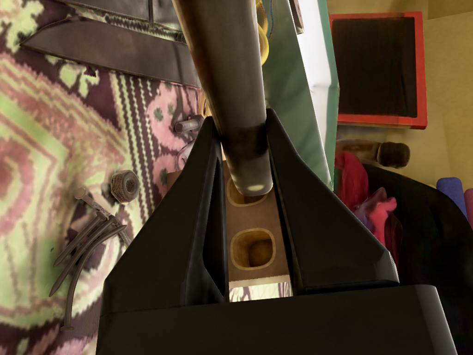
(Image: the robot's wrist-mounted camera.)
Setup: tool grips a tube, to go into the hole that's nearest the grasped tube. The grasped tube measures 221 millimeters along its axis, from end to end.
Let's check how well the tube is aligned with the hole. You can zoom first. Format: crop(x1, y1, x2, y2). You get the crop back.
crop(150, 90, 310, 250)
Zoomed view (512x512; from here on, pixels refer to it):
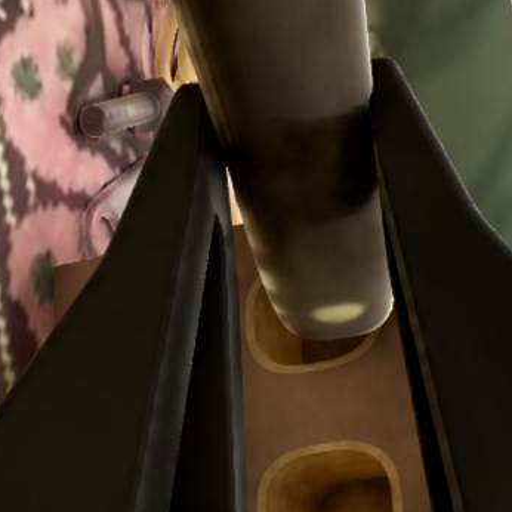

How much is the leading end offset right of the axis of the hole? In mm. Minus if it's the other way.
5

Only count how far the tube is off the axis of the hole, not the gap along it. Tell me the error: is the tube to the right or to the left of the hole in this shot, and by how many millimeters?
To the right, 5 millimeters

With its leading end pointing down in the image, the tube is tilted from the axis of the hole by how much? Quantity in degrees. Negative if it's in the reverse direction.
0

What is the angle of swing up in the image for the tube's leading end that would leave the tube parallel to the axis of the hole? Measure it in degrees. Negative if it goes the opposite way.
0

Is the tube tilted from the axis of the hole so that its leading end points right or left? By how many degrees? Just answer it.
Left, 15 degrees

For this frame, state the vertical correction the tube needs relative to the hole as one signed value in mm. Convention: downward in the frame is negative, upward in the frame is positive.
-1 mm

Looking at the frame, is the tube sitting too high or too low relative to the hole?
Too high
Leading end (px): [334, 294]
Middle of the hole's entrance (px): [311, 311]
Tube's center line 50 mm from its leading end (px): [303, 154]
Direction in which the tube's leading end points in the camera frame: [0.12, 0.35, 0.93]
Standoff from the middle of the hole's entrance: 3 mm
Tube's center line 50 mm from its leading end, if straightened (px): [198, 169]
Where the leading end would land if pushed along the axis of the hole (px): [340, 300]
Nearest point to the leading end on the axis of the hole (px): [305, 305]
